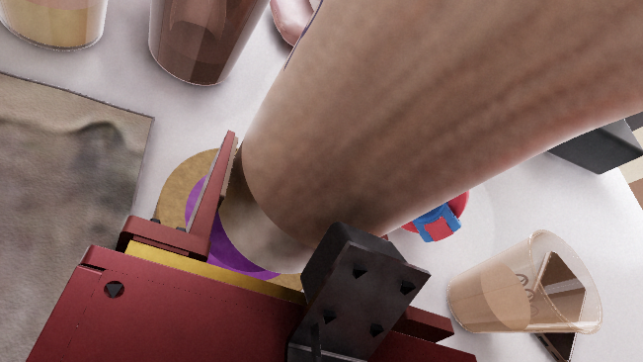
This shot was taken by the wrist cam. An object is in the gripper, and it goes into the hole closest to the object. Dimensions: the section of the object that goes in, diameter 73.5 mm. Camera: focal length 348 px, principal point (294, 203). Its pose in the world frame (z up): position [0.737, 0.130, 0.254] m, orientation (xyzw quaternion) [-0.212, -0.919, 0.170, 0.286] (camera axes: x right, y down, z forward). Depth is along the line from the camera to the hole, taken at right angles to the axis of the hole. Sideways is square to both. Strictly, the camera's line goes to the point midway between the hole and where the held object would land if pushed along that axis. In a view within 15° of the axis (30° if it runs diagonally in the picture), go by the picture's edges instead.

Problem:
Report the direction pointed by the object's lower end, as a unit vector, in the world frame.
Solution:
[0.01, 0.00, -1.00]
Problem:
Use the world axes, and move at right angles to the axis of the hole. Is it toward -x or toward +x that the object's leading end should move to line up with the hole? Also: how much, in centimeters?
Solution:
1.20 cm -x
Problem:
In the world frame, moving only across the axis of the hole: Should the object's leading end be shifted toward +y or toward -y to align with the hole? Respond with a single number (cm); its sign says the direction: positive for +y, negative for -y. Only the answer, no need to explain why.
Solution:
-1.60
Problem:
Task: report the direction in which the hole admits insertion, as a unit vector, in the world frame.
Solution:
[0.00, 0.00, -1.00]
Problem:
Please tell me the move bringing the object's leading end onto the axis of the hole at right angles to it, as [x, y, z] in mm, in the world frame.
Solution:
[-12.0, -16.0, 0.0]
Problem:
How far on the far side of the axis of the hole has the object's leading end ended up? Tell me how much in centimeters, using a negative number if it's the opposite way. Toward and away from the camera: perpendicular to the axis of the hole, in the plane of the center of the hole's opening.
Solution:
-1.71
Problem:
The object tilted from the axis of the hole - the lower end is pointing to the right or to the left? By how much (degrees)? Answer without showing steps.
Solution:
0°
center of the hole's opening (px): (248, 220)
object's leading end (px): (279, 212)
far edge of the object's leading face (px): (310, 178)
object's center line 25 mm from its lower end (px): (301, 191)
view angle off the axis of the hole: 32°
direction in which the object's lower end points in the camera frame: [-0.46, 0.43, 0.78]
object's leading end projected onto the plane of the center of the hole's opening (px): (245, 246)
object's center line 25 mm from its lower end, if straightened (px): (300, 191)
